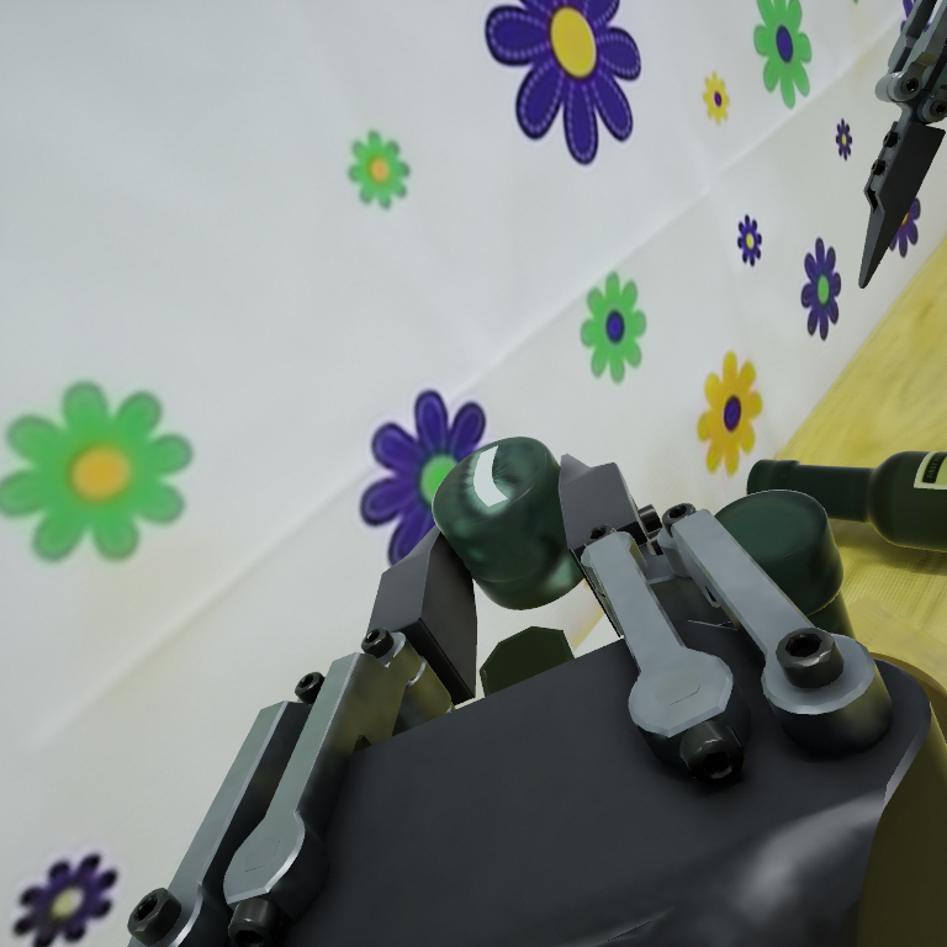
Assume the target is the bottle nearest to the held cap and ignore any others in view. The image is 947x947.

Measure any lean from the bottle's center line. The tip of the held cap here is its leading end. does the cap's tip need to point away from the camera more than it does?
no
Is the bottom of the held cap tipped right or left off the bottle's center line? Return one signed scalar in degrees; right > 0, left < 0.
4.9
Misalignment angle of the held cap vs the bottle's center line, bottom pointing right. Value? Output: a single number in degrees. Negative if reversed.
4.9
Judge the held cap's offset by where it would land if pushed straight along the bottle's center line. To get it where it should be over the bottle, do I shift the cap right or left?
left
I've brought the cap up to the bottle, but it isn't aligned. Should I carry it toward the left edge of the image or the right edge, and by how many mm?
The left edge, 16 mm
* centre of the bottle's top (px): [524, 662]
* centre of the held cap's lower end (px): [542, 562]
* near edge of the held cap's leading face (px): [566, 598]
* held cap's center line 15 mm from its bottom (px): [514, 519]
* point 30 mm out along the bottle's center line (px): [474, 575]
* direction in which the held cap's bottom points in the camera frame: [0.48, 0.72, 0.50]
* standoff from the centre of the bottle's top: 23 mm
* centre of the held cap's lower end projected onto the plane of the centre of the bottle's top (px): [578, 630]
